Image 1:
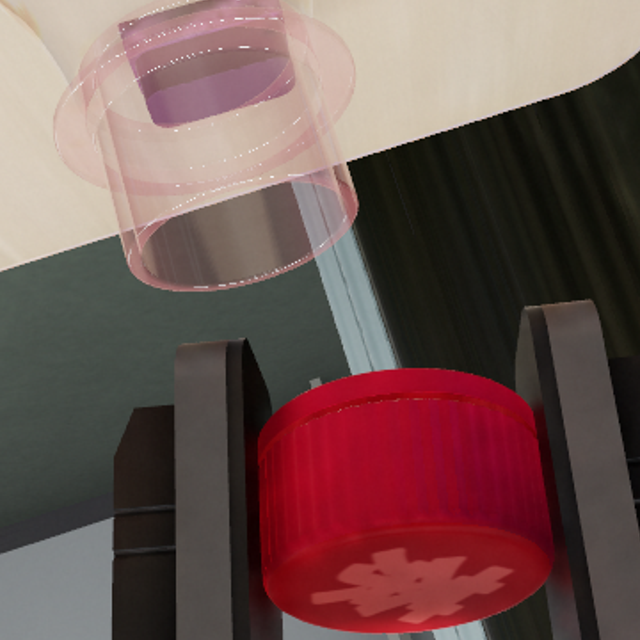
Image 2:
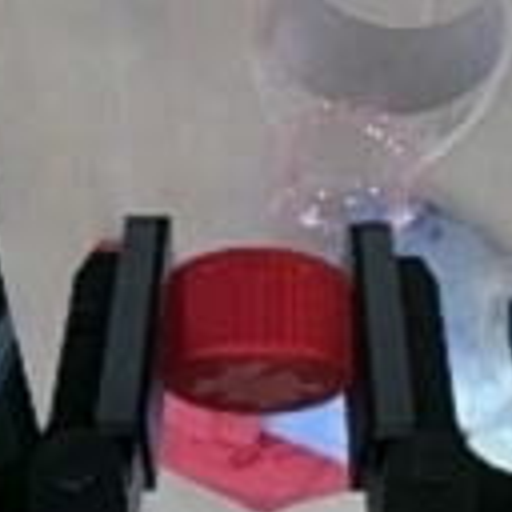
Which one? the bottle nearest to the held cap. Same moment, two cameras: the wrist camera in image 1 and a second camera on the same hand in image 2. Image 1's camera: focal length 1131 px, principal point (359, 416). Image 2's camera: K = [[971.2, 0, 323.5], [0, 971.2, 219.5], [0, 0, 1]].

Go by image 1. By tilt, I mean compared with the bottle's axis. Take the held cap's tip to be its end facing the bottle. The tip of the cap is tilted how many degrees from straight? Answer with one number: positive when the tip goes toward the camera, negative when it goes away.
-17°
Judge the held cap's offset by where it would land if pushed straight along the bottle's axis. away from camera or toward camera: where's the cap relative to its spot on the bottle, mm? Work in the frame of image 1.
away from camera, 7.1 mm
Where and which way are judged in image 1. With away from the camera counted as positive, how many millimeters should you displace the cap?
-7.1 mm
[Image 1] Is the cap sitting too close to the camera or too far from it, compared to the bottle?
Too far
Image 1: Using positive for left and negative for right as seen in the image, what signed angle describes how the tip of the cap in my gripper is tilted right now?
-11°
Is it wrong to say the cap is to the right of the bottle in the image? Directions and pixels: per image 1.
No
